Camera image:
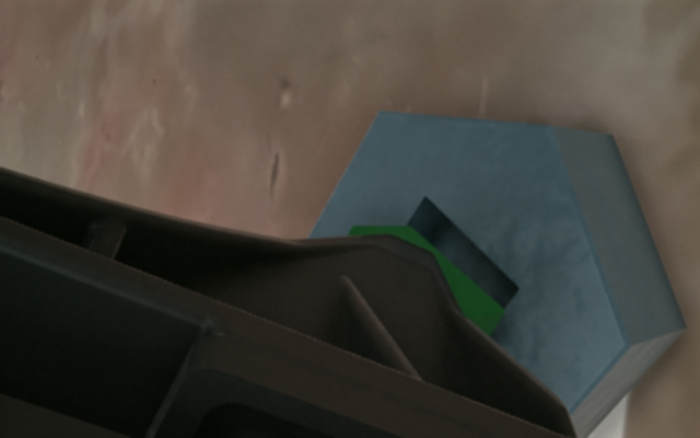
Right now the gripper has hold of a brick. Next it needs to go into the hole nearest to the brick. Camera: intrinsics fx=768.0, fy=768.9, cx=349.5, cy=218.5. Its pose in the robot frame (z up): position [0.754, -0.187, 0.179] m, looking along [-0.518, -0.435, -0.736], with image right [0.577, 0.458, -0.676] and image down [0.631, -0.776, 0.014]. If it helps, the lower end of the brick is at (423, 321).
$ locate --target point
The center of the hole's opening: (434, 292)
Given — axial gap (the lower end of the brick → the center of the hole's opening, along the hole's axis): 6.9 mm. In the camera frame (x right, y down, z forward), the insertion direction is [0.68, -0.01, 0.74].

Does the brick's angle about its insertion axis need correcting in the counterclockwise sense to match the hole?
No.
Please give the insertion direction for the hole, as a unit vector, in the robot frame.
[0.00, 0.00, -1.00]
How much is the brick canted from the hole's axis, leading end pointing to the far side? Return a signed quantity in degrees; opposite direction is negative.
-1
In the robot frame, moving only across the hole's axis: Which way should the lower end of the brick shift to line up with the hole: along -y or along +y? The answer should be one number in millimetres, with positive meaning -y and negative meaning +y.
-3.3
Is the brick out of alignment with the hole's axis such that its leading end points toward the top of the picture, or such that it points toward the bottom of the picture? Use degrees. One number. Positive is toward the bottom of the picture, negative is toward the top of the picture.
1
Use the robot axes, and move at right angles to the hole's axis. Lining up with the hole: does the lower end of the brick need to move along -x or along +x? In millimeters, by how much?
-x, 5.3 mm
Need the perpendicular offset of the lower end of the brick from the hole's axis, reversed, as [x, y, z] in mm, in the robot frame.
[-5.3, 3.3, 0.0]
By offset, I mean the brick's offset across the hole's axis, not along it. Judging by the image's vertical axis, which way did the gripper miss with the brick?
Down
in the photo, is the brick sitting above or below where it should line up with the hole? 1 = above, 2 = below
2
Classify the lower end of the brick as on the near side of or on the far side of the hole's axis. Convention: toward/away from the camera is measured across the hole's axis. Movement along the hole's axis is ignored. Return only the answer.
near side
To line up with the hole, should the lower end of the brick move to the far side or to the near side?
far side
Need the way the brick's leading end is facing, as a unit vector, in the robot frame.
[0.03, 0.00, -1.00]
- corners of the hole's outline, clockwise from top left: (425, 195), (520, 288), (443, 390), (361, 295)
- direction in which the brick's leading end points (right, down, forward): [0.70, 0.00, 0.72]
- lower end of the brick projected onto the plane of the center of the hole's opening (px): (441, 317)
